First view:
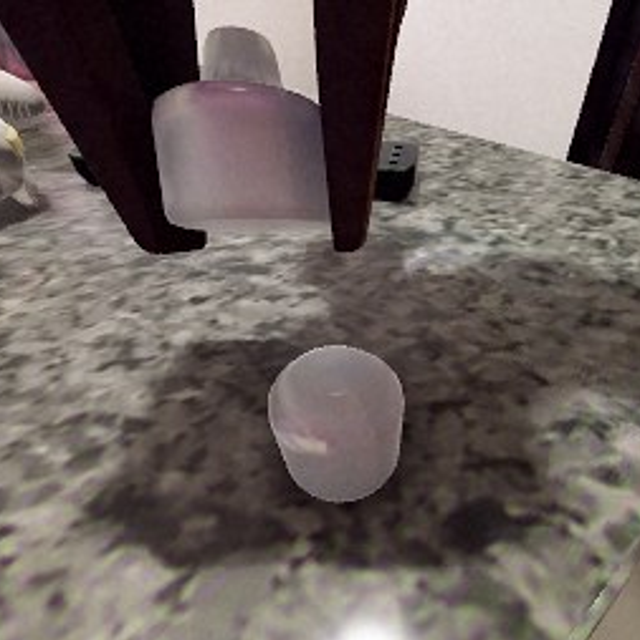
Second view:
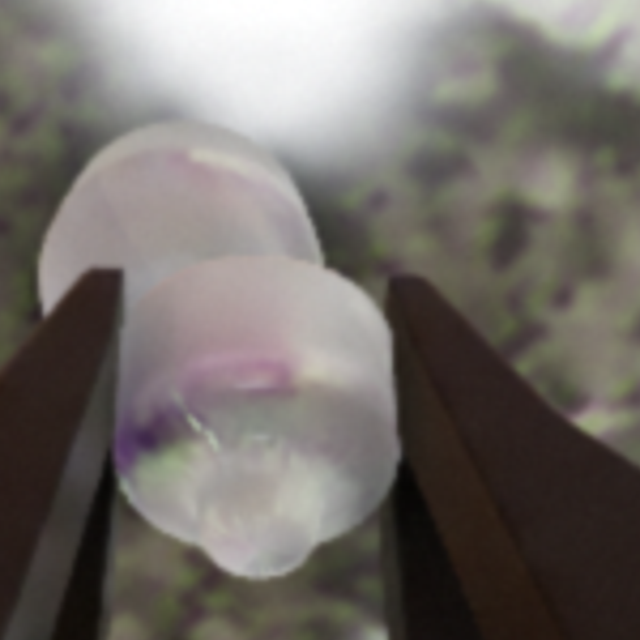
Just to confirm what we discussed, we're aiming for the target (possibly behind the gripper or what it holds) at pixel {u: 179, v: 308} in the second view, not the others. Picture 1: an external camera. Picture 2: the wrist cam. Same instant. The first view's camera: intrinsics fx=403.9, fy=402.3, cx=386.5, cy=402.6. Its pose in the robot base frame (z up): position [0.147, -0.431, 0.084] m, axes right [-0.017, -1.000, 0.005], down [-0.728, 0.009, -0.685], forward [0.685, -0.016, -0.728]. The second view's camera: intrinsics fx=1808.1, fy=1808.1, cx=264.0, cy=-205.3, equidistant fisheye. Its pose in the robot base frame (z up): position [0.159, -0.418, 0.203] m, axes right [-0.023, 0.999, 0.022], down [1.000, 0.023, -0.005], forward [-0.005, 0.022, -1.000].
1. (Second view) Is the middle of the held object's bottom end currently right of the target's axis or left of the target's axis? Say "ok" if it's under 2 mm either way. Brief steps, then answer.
Leading end at [254, 352], target at [179, 308]
Gap along the axis ≈ 31.1 mm
Pushed straight on, it lands at [248, 258]
Its miss has a component of 68.9 px right
Scale that way ≈ 10.16 px/mm
Offset = 68.9 / 10.16 = 6.8 mm
So: right

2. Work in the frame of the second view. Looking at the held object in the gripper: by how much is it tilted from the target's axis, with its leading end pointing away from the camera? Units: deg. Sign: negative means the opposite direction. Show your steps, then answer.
Leading end at [254, 352]
20 mm back along its center line: [259, 540]
If it were straight, that would be at [259, 434]
The difference has a component of 117.0 px farther from the camera
At about 12.59 px/mm, that's 117.0 / 12.59 = 9.3 mm
Its rear end leans asin(9.3 / 20) = 28° that way, so its leading end points closer to the camera
So: -28

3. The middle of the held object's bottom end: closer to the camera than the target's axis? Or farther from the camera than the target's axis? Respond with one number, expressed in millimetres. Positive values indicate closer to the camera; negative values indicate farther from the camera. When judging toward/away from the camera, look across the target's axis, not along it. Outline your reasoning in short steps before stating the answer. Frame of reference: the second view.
The second view: leading end at [254, 352], target at [179, 308]
The first view: leading end at [259, 227], target at [332, 368]
Let g be the gap along the axis, d the offset away from the second view's camera, and s the offset to the right in the second view
s ≈ 6.8 mm
In the second view it looks 3.1 mm out along the axis: 0.28 g + 0.96 d - 0.07 s = 3.1
In the first view it looks 20.5 mm out along the axis: 0.75 g + 0.65 d + 0.1 s = 20.5
Solving: g = 31.0 mm, d = -5.3 mm
So: 5.3
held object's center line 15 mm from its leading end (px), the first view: [245, 98]
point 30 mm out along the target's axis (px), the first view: [314, 219]
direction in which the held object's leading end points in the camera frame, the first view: [0.02, 0.94, 0.33]
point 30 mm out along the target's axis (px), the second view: [170, 406]
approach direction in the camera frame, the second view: [-0.02, 0.00, 1.00]
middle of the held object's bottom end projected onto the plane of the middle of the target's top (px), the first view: [295, 387]

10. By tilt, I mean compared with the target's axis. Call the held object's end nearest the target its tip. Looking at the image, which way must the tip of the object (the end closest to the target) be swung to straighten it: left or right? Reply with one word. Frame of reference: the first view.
right

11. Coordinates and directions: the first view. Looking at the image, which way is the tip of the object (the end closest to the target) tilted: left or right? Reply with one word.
left
